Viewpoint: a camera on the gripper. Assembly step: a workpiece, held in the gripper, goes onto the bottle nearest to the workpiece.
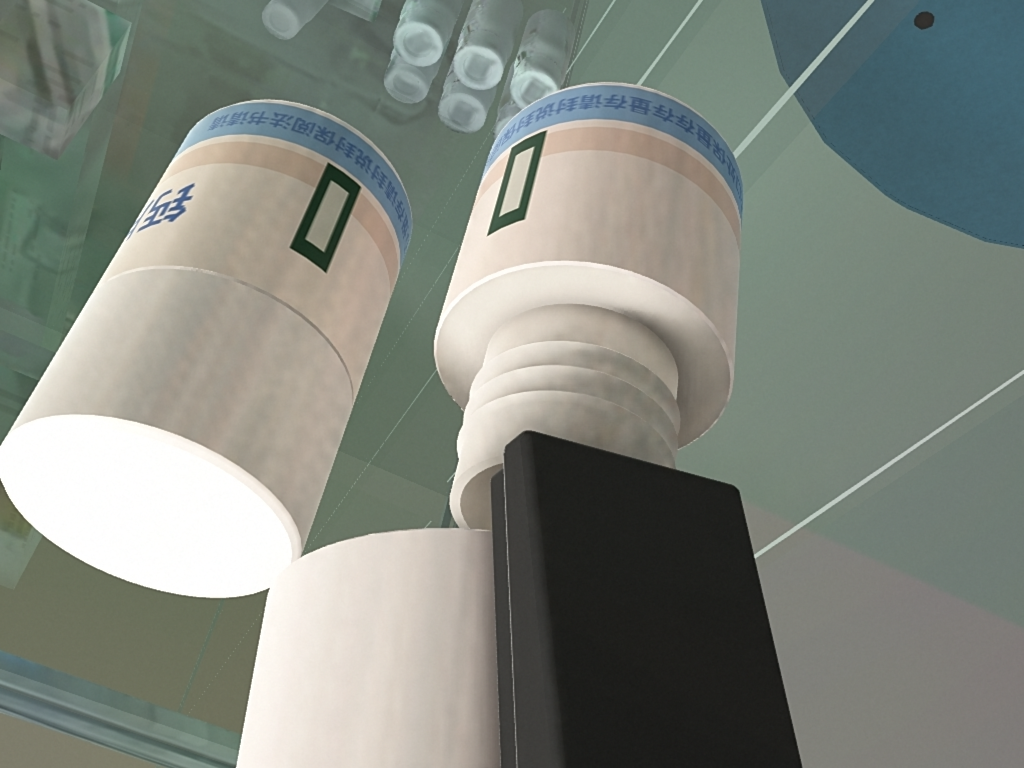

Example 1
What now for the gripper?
Swing the workpiece's back end 8° left and 5° closer to the camera, pivoting on its leading end. Shift the workpiece 7.1 mm right and 10.2 mm farther from the camera. Then guide it straight on.
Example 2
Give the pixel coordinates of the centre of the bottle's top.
(555, 518)
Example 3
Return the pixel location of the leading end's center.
(469, 619)
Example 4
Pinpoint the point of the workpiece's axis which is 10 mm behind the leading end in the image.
(462, 717)
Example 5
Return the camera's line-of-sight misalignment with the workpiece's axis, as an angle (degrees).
67°
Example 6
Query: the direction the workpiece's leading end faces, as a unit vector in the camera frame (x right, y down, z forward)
[0.04, -0.82, 0.57]
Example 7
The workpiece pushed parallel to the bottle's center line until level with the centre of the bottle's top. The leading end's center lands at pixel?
(504, 457)
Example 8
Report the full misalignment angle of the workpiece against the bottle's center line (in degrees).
9°
